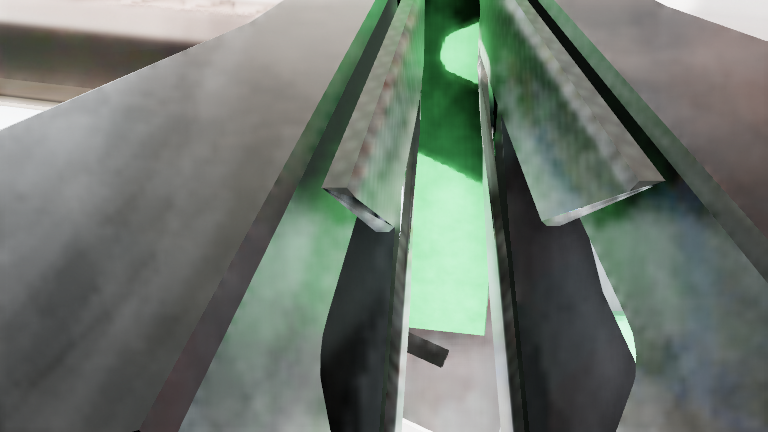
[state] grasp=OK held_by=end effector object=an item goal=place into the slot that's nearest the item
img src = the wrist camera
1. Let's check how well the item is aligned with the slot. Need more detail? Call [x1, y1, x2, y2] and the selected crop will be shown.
[220, 42, 610, 432]
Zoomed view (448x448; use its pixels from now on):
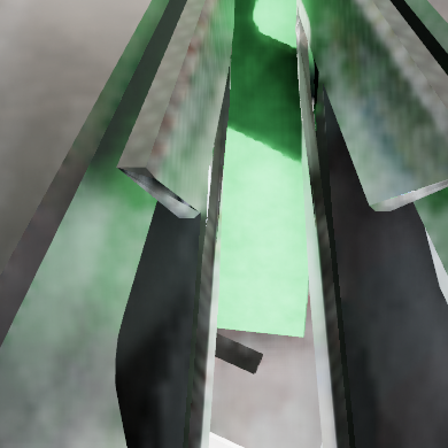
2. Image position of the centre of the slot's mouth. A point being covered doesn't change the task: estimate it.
x=219, y=346
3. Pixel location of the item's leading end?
x=260, y=324
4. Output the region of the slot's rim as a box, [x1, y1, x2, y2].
[174, 318, 263, 374]
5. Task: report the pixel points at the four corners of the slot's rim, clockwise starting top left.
x=184, y=318, x=263, y=354, x=255, y=374, x=174, y=338
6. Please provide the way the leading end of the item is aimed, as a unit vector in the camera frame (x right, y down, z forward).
[0.04, 0.73, 0.69]
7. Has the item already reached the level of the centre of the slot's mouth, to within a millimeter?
no
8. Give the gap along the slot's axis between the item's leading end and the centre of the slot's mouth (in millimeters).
9.6 mm
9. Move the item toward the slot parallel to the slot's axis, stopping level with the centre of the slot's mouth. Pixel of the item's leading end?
x=243, y=366
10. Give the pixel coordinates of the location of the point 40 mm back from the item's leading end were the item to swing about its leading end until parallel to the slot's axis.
x=364, y=74
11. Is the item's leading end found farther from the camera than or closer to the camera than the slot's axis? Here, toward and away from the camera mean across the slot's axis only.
closer
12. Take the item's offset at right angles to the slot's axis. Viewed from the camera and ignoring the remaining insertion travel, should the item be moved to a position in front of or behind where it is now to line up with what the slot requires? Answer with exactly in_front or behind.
behind
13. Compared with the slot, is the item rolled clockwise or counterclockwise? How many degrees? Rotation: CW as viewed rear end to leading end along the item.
counterclockwise, 13°
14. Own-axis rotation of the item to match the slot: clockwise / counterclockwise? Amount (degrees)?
clockwise, 13°
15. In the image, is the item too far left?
No
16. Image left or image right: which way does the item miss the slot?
Image right
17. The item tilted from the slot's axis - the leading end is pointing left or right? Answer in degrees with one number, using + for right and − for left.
13
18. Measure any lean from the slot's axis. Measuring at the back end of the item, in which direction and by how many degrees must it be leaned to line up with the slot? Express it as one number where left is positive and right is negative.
-13°
